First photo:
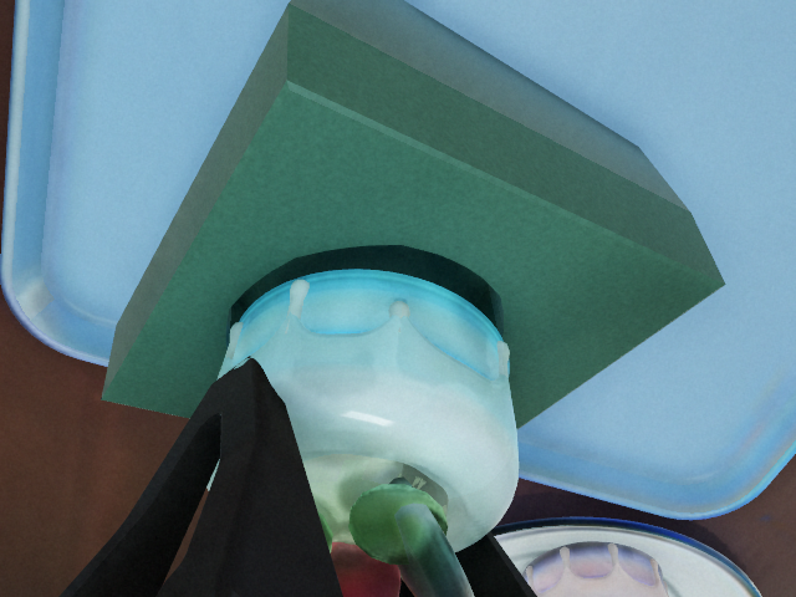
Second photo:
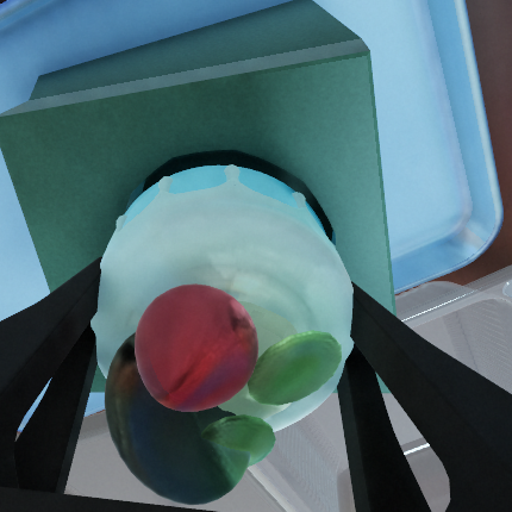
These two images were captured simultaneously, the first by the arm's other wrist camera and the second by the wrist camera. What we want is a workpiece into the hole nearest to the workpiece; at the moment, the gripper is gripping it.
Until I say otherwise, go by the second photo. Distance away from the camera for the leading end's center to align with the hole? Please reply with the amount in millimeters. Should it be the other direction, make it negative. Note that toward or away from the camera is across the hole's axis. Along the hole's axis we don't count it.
-0.4
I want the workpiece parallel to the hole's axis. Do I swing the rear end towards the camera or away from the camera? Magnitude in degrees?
4° away
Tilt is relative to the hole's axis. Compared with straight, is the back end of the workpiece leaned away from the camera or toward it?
Toward the camera
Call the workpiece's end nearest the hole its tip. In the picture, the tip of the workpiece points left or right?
left
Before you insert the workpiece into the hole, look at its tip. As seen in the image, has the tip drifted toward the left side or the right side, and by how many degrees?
The left side, 9 degrees
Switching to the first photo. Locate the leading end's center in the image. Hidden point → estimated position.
(370, 369)
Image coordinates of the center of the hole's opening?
(367, 340)
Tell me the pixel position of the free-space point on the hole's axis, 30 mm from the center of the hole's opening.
(374, 450)
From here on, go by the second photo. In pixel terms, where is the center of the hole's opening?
(223, 252)
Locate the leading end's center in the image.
(219, 268)
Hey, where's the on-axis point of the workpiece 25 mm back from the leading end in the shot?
(220, 318)
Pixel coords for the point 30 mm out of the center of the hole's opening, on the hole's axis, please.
(206, 309)
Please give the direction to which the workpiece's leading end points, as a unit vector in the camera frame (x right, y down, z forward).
[0.06, -0.33, 0.94]
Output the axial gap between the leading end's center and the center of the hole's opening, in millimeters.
8.8
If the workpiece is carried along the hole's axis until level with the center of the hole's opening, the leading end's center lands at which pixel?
(223, 253)
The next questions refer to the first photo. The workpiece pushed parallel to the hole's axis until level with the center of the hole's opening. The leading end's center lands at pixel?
(368, 339)
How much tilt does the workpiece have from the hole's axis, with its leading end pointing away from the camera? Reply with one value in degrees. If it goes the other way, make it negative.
6
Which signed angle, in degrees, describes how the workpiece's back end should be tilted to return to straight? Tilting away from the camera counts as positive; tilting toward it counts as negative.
+6°
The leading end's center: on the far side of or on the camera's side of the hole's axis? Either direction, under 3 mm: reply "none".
none
